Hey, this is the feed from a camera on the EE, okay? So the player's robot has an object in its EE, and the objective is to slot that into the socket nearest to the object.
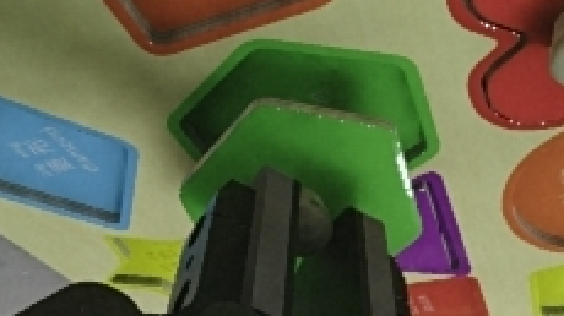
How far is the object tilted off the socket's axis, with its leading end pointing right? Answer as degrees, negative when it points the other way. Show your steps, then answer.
Leading end at [301, 202]
10 mm back along its center line: [301, 232]
If it were straight, that would be at [301, 244]
The difference has a component of 0.2 px right
At about 5.09 px/mm, that's 0.2 / 5.09 = 0.0 mm
Its tail end leans asin(0.0 / 10) = 0° that way
So: 0
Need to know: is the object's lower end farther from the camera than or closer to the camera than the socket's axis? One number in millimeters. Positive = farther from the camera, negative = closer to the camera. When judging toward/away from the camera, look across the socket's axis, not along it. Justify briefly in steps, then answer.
Leading end at [301, 202], socket at [304, 137]
Gap along the axis ≈ 13.8 mm
Pushed straight in, it lands at [302, 148]
Its miss has a component of 10.5 px farther from the camera
Scale that way ≈ 2.89 px/mm
Offset = 10.5 / 2.89 = 3.6 mm
So: 3.6
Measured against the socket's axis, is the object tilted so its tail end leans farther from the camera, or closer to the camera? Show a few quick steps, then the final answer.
If it were straight, the object would be seen about 58° from end-on
It's seen about 36° from end-on
Its tail end leans 58 - 36 = 22° closer to the camera, so its leading end points farther from the camera
So: closer
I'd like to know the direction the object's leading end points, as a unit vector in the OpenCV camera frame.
[0.06, -0.66, 0.75]
